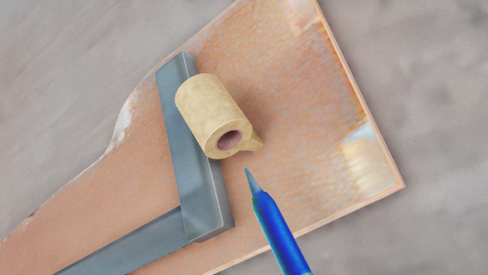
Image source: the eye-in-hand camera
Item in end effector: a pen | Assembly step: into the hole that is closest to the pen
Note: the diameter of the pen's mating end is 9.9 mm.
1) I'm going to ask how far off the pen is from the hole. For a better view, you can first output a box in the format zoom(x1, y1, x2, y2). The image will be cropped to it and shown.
zoom(130, 70, 290, 230)
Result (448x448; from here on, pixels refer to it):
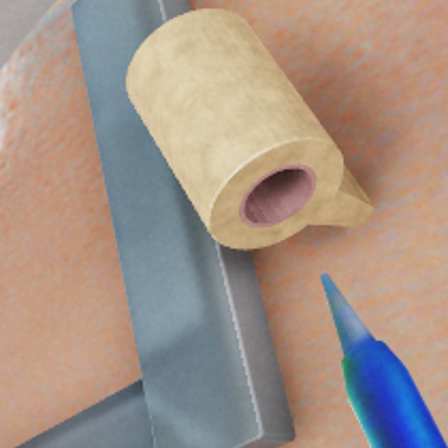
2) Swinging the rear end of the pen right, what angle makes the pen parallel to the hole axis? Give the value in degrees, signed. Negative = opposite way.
6
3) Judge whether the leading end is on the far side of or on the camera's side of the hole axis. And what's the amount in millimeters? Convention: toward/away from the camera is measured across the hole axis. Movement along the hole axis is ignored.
camera's side, 9 mm
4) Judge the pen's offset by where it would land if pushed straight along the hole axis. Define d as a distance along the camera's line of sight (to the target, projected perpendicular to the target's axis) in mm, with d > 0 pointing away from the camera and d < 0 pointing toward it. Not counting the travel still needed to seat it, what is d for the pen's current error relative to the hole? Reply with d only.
-9
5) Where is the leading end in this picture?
[324, 276]
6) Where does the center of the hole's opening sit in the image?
[278, 196]
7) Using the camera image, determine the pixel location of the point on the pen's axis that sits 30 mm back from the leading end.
[391, 410]
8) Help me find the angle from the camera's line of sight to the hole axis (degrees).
56 deg
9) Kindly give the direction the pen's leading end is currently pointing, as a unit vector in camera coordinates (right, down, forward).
[-0.37, -0.71, 0.60]
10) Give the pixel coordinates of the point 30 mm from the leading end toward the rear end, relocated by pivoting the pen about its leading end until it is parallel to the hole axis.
[408, 404]
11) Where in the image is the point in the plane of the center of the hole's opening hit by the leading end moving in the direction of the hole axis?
[260, 178]
